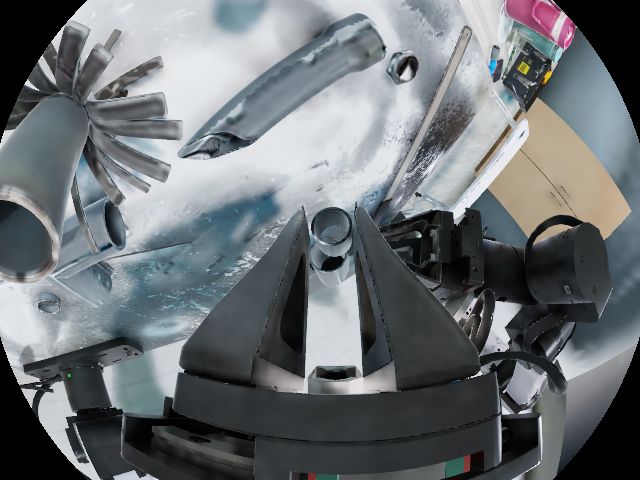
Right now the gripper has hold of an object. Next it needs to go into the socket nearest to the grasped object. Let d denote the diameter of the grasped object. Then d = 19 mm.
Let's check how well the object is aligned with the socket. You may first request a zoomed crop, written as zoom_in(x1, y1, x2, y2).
zoom_in(280, 190, 400, 310)
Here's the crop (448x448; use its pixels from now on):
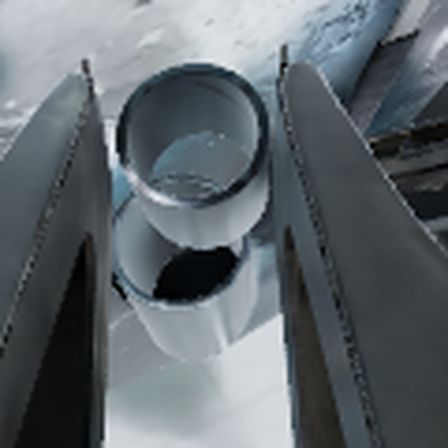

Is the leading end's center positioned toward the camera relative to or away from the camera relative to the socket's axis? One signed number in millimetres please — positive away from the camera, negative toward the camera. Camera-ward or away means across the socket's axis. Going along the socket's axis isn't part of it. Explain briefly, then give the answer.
Leading end at (204, 186), socket at (178, 240)
Gap along the axis ≈ 37.6 mm
Pushed straight in, it lands at (219, 264)
Its miss has a component of 33.2 px toward the camera
Scale that way ≈ 4.97 px/mm
Offset = 33.2 / 4.97 = 6.7 mm
Answer: -6.7

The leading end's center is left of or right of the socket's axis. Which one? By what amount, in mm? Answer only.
Right, 6.4 mm

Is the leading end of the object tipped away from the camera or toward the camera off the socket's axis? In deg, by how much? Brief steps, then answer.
Leading end at (204, 186)
20 mm back along its center line: (194, 143)
If it were straight, that would be at (192, 125)
The difference has a component of 17.0 px toward the camera
At about 7.07 px/mm, that's 17.0 / 7.07 = 2.4 mm
Its tail end leans asin(2.4 / 20) = 7° that way, so its leading end points away from the camera
Answer: Away, 7°

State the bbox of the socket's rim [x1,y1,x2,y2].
[115, 182, 241, 301]

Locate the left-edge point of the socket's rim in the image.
(116, 255)

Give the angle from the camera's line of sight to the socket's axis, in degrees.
20°

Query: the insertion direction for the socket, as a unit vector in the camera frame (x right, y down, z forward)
[0.13, 0.39, 0.91]

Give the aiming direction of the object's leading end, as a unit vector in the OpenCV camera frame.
[0.13, 0.27, 0.95]

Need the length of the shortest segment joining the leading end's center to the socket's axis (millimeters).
9.2 mm
